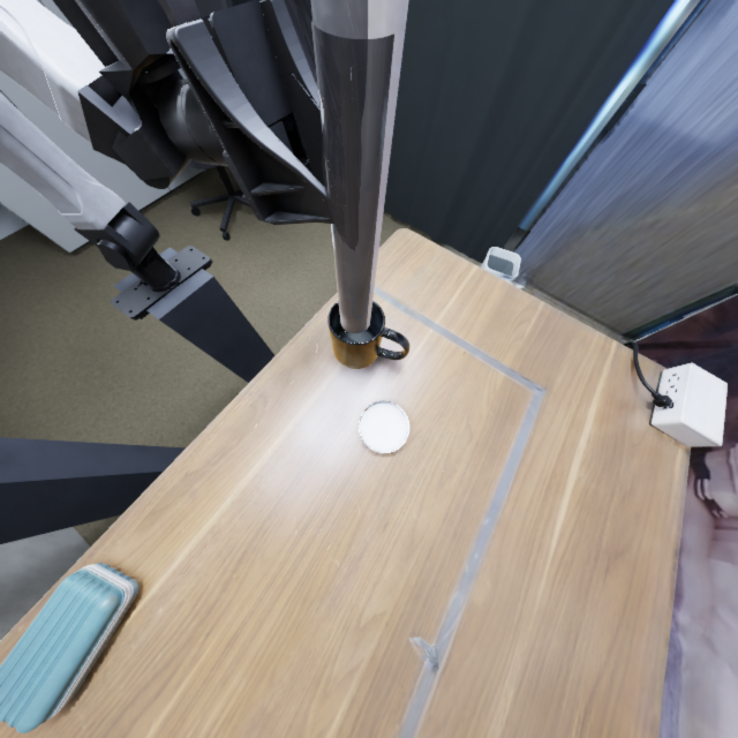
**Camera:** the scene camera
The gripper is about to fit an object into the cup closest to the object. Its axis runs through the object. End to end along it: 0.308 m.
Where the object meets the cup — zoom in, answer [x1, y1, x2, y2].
[280, 220, 460, 400]
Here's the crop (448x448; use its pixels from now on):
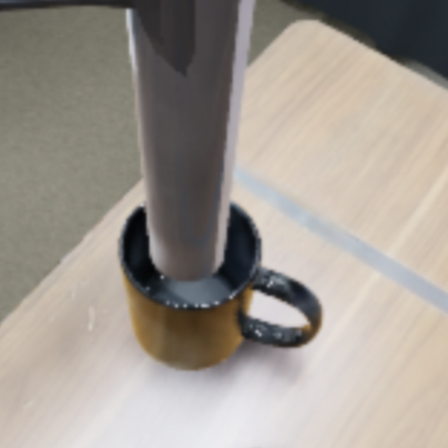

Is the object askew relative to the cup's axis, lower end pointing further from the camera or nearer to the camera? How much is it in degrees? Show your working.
If it were straight, the object would be seen about 33° from end-on
It's seen about 33° from end-on
Its upper end leans 33 - 33 = 0°
Answer: 0°

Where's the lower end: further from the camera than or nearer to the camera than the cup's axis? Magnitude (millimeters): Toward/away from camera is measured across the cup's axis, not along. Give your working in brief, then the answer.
Lower end at (187, 251), cup at (190, 245)
Gap along the axis ≈ 2.8 mm
Pushed straight in, it lands at (187, 253)
Its miss has a component of 8.8 px nearer to the camera
Scale that way ≈ 1.35 px/mm
Offset = 8.8 / 1.35 = 6.5 mm
Answer: nearer, 6.5 mm
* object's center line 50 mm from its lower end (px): (188, 200)
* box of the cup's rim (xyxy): [123, 190, 256, 304]
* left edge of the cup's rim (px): (123, 243)
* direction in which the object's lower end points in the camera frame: [-0.06, 0.36, 0.93]
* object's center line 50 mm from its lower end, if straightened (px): (188, 200)
